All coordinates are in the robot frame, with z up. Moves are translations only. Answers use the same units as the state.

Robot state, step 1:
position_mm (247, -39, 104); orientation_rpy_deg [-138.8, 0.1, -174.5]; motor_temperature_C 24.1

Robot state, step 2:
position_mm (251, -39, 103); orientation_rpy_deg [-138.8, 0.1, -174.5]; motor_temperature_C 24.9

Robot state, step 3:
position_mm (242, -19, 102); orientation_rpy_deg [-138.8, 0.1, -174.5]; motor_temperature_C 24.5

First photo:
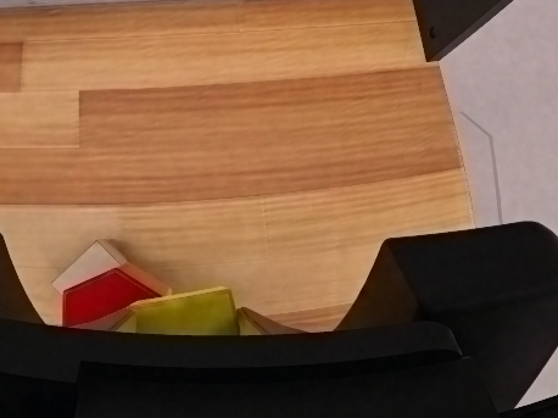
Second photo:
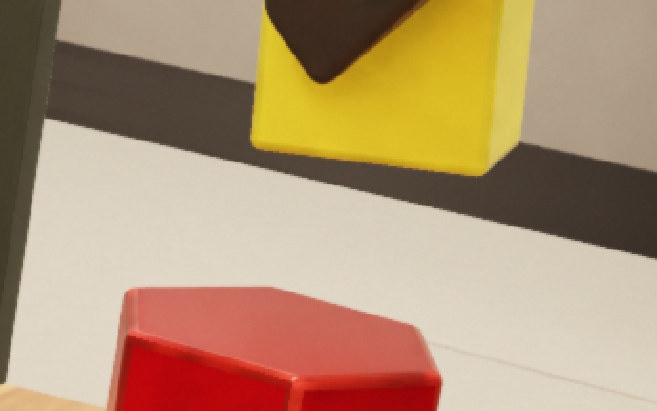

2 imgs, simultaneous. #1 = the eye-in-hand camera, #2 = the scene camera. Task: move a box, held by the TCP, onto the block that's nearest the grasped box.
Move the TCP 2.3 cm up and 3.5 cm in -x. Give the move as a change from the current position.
(-35, 0, 23)
